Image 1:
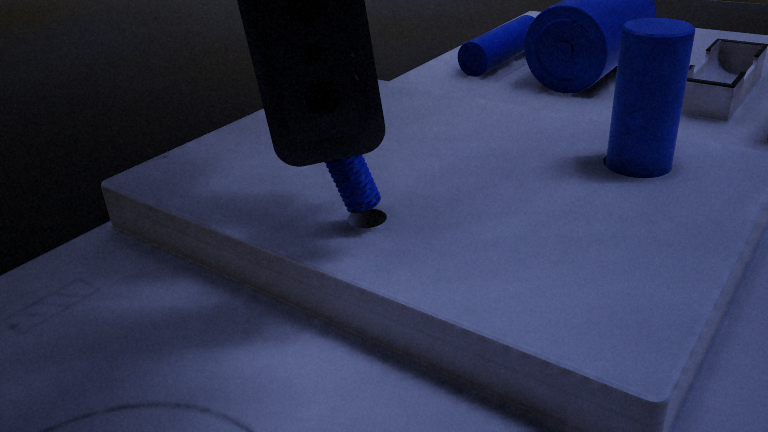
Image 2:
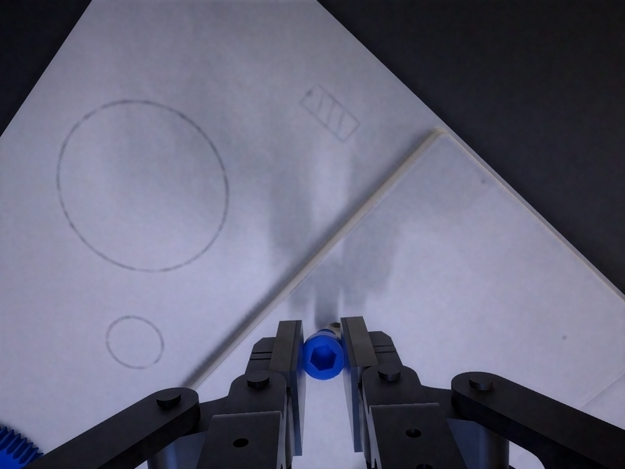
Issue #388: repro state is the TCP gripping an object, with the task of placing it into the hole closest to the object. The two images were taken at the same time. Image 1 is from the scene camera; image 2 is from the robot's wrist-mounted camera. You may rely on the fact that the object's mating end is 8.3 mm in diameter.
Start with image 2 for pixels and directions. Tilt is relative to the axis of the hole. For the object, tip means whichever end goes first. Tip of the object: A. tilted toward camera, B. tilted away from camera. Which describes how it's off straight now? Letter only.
B
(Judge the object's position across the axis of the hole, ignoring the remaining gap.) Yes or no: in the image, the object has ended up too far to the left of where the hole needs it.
Yes
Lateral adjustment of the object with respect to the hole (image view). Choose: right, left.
Right
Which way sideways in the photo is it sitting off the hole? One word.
left
